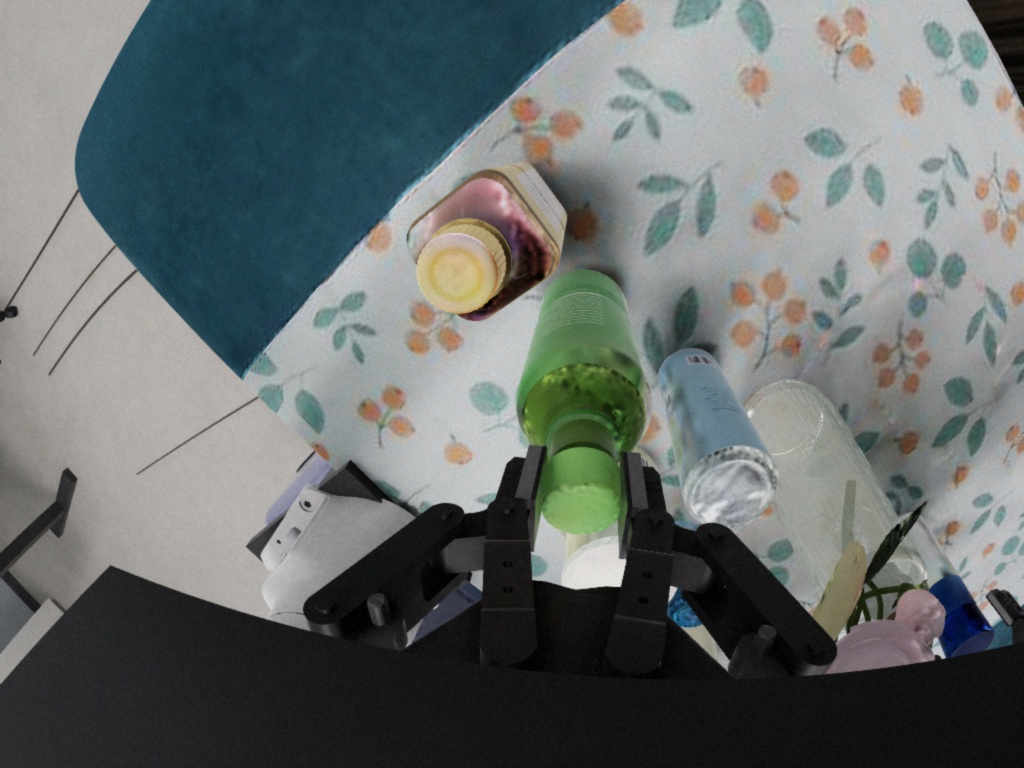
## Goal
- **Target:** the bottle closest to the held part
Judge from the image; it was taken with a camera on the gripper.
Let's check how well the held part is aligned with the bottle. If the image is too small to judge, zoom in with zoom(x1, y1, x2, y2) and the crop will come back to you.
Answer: zoom(520, 400, 640, 520)
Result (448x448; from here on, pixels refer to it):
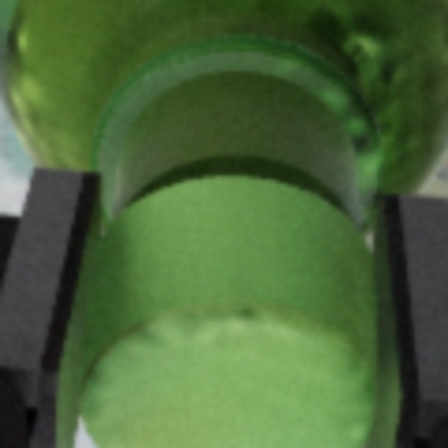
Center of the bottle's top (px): (235, 263)
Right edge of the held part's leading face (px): (376, 283)
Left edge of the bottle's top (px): (107, 260)
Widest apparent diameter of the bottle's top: 255 px
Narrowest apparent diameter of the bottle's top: 208 px
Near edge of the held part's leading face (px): (234, 174)
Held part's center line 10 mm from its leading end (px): (230, 354)
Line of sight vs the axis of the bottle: 35 degrees
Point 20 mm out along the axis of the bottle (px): (232, 384)
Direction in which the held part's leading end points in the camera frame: [0.11, -0.58, 0.81]
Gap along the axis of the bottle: 3 mm
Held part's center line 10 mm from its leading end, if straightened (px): (230, 341)
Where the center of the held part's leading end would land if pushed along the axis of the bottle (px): (232, 267)
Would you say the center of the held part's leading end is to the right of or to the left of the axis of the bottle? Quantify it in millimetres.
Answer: 0 mm
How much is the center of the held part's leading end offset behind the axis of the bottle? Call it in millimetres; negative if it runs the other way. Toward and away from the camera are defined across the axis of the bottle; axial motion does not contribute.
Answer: 0
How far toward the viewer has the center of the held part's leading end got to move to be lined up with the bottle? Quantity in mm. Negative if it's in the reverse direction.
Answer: 0
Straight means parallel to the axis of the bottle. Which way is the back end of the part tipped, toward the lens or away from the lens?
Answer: Away from the lens
